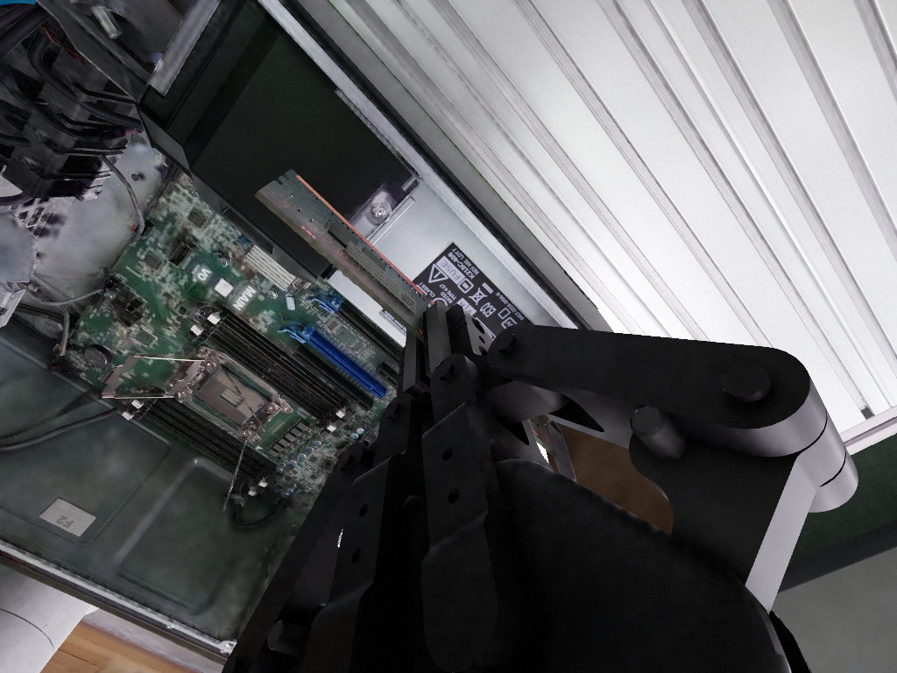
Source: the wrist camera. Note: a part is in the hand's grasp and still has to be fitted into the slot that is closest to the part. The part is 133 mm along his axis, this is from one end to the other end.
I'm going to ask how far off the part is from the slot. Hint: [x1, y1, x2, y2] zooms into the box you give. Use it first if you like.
[290, 220, 600, 530]
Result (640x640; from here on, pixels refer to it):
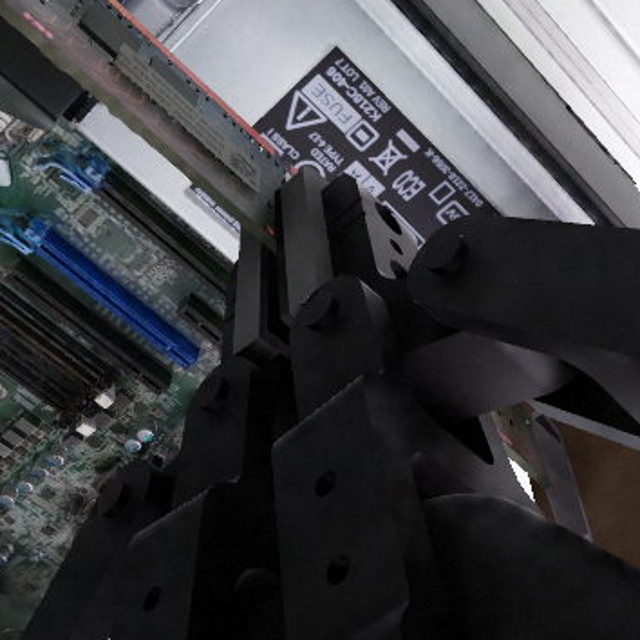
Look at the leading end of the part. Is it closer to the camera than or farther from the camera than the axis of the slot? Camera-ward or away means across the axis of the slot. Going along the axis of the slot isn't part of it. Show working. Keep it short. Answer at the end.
Leading end at (529, 428), slot at (556, 472)
Gap along the axis ≈ 3.1 mm
Pushed straight in, it lands at (538, 437)
Its miss has a component of 36.7 px farther from the camera
Scale that way ≈ 3.37 px/mm
Offset = 36.7 / 3.37 = 10.9 mm
Answer: farther
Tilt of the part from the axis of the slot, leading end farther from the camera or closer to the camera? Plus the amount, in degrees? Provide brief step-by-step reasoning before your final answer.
Leading end at (529, 428)
50 mm back along its center line: (367, 280)
If it were straight, that would be at (358, 271)
The difference has a component of 11.0 px closer to the camera
At about 2.1 px/mm, that's 11.0 / 2.1 = 5.2 mm
Its tail end leans asin(5.2 / 50) = 6° that way, so its leading end points farther from the camera
Answer: 6° farther
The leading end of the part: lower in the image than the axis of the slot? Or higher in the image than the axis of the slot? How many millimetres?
2.7 mm higher
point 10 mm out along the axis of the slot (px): (523, 442)
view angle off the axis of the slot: 50°
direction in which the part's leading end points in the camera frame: [0.67, 0.61, 0.42]
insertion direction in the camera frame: [0.70, 0.64, 0.32]
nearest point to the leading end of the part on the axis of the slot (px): (546, 463)
